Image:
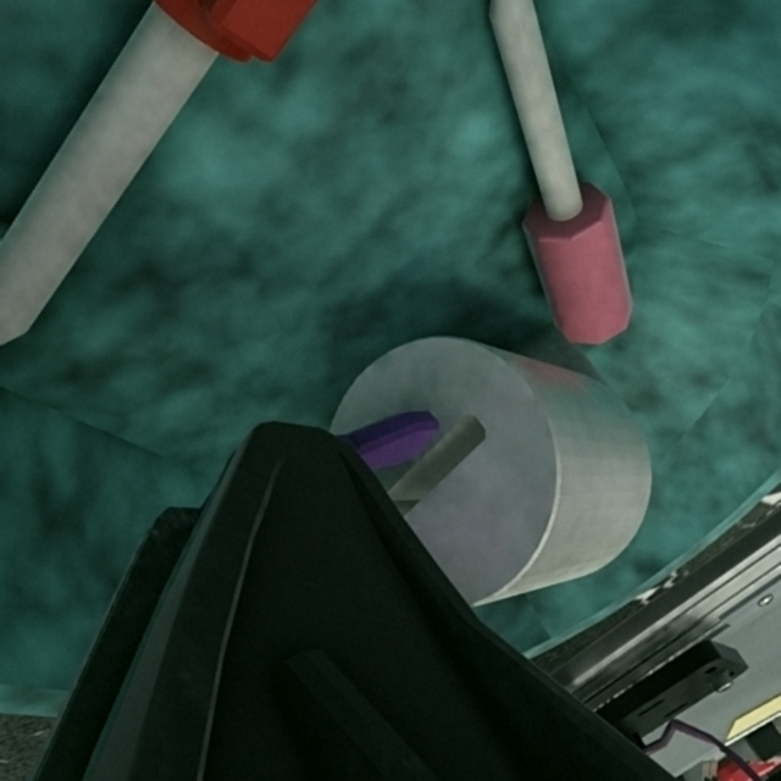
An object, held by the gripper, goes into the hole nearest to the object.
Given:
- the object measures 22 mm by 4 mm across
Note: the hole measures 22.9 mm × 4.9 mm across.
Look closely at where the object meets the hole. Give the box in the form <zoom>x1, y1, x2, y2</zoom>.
<zoom>280, 330, 540, 590</zoom>
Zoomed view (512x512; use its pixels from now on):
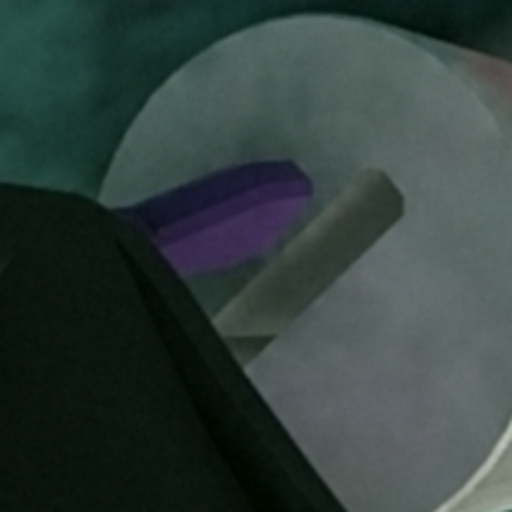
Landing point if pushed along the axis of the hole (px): [250, 271]
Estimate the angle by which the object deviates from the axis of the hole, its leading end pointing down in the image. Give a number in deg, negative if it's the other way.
-6
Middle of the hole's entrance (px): [294, 279]
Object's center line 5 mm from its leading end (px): [191, 277]
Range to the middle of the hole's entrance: 12.7 cm
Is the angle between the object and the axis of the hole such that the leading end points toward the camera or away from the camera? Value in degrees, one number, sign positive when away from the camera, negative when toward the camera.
0
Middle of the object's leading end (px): [227, 271]
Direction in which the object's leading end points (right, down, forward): [0.55, -0.01, 0.83]
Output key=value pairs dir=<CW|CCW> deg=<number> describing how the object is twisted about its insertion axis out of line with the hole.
dir=CCW deg=5
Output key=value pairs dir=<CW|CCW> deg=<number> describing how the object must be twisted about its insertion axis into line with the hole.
dir=CW deg=5
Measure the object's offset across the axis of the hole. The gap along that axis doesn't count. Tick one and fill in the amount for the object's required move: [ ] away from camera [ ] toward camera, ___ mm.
Toward camera, 4.1 mm
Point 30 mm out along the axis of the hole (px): [54, 275]
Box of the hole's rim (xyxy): [186, 159, 412, 393]
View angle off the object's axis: 34°
